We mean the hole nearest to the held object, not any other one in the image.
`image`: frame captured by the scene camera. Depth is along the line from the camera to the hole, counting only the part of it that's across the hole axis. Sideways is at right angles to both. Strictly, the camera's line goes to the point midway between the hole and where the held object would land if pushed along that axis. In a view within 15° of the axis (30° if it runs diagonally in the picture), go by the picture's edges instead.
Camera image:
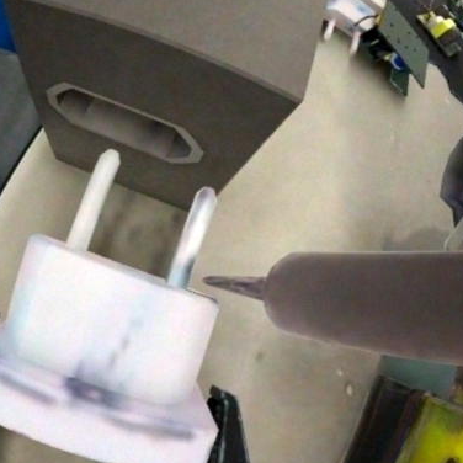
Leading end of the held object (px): (161, 169)
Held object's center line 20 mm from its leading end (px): (122, 276)
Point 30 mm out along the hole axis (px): (66, 241)
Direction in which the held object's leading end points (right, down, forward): [0.31, -0.93, 0.18]
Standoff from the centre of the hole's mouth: 13.6 mm
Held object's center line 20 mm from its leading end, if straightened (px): (120, 275)
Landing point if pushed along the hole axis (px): (187, 111)
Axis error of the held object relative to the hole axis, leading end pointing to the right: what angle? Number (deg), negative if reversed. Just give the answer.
-2
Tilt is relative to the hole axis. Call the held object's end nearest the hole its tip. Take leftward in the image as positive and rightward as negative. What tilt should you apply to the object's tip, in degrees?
-2°
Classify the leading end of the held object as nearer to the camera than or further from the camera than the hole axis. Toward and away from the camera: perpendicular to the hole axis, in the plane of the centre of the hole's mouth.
Nearer
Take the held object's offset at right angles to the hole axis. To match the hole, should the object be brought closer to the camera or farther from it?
Farther
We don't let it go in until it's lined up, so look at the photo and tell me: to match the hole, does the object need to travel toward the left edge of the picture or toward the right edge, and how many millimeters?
Toward the left edge, 11.7 mm
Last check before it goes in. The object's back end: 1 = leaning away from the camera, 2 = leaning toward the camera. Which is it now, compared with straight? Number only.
1
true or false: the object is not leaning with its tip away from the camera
true
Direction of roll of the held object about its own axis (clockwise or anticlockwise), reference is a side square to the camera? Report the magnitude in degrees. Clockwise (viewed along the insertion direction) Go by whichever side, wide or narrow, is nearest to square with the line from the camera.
2° anticlockwise
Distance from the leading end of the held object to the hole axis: 21.5 mm
